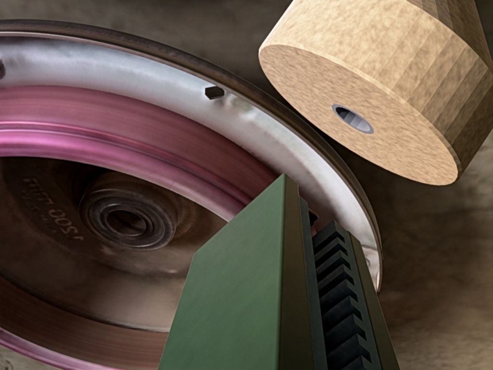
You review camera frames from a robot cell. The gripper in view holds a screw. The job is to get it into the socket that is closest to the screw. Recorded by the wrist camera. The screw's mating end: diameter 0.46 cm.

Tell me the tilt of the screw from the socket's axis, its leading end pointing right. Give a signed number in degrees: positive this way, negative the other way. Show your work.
Leading end at (309, 209)
10 mm back along its center line: (276, 254)
If it were straight, that would be at (277, 255)
The difference has a component of 1.5 px left
At about 5.58 px/mm, that's 1.5 / 5.58 = 0.3 mm
Its rear end leans asin(0.3 / 10) = 2° that way, so its leading end points right
So: 2
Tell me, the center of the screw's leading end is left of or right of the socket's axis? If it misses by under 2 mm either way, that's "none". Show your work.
Leading end at (309, 209), socket at (352, 119)
Gap along the axis ≈ 19.1 mm
Pushed straight in, it lands at (367, 124)
Its miss has a component of 15.4 px right
Scale that way ≈ 5.38 px/mm
Offset = 15.4 / 5.38 = 2.9 mm
So: Right
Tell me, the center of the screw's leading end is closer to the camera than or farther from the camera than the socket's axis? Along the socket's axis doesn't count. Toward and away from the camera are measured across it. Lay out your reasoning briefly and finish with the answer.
Leading end at (309, 209), socket at (352, 119)
Gap along the axis ≈ 19.1 mm
Pushed straight in, it lands at (367, 124)
Its miss has a component of 3.9 px closer to the camera
Scale that way ≈ 1.54 px/mm
Offset = 3.9 / 1.54 = 2.5 mm
So: Closer
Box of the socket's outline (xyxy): [335, 106, 369, 131]
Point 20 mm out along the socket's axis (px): (292, 205)
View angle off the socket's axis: 74 degrees
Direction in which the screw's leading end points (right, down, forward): [0.59, -0.81, 0.03]
